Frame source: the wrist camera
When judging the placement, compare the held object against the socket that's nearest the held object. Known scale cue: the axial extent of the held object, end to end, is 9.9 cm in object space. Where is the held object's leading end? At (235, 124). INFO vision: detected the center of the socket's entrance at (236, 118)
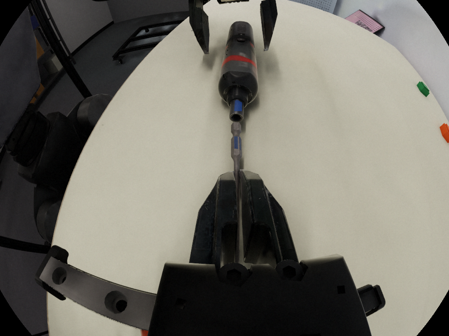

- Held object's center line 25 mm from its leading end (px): (236, 156)
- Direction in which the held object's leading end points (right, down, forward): [0.02, -0.93, 0.37]
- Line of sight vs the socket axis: 49°
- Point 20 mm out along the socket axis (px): (234, 140)
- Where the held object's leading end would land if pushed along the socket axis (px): (236, 117)

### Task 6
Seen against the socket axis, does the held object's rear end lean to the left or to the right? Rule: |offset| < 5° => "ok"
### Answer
ok

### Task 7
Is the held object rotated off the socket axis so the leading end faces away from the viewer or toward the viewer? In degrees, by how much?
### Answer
3° toward

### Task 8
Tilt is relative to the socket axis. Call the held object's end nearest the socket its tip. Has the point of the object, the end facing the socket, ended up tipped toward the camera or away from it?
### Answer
Toward the camera
